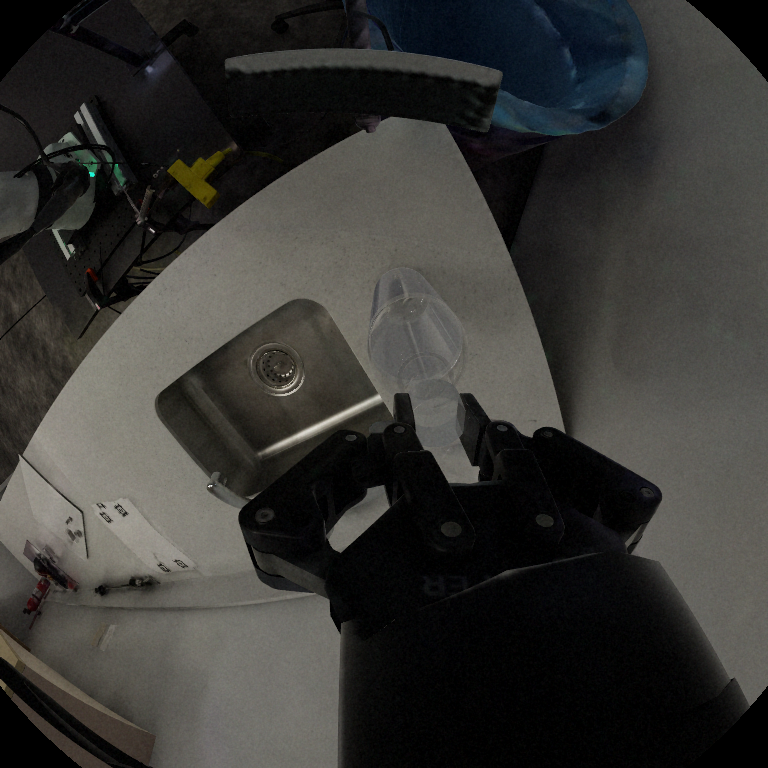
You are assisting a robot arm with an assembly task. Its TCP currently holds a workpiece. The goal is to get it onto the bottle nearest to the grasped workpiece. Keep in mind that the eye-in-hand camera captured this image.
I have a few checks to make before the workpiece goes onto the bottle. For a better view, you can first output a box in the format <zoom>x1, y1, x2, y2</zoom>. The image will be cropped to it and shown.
<zoom>370, 330, 490, 450</zoom>
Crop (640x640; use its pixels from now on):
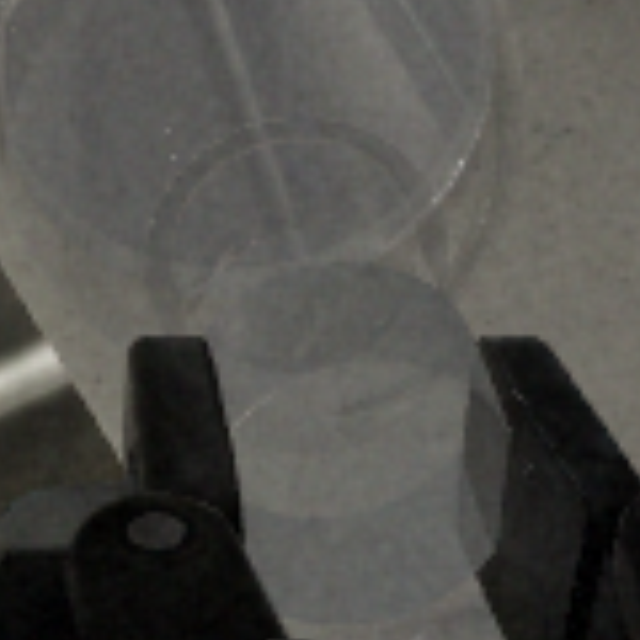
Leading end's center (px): (333, 395)
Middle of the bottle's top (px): (299, 267)
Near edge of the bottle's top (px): (260, 127)
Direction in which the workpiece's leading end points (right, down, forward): [-0.01, -0.49, 0.87]
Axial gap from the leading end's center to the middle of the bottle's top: 2.19 cm
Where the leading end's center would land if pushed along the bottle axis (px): (306, 295)
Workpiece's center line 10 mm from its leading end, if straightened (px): (347, 448)

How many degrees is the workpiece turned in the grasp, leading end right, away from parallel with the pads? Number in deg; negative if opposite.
1

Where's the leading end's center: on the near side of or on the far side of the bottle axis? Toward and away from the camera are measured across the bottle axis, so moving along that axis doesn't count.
Far side

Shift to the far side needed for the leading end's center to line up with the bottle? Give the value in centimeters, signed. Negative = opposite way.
-0.35
